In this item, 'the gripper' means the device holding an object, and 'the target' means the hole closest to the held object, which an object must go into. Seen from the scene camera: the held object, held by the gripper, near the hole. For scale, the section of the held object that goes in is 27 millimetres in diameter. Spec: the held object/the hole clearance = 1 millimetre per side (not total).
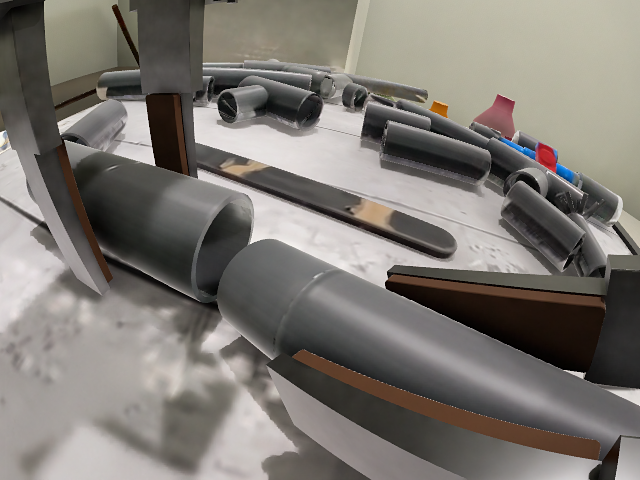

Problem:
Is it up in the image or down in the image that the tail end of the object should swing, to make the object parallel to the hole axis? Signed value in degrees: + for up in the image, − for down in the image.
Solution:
8
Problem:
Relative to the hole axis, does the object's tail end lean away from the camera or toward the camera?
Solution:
toward
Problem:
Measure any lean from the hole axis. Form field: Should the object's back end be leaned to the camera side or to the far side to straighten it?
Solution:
The back end should be leaned 28° to the far side.
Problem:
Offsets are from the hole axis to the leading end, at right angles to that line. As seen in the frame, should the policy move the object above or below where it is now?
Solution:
Above
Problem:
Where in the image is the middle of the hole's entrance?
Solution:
(225, 248)
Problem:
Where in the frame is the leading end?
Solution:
(259, 285)
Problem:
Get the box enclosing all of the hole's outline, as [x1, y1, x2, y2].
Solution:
[194, 198, 250, 295]
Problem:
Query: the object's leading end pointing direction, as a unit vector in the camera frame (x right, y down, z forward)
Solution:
[-0.73, -0.32, 0.61]
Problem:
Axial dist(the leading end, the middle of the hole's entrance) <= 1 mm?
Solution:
no
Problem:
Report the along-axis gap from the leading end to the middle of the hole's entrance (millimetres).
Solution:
13 mm
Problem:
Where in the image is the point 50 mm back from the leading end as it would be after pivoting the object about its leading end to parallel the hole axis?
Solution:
(433, 349)
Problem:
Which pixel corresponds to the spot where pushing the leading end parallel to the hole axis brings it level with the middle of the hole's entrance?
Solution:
(218, 267)
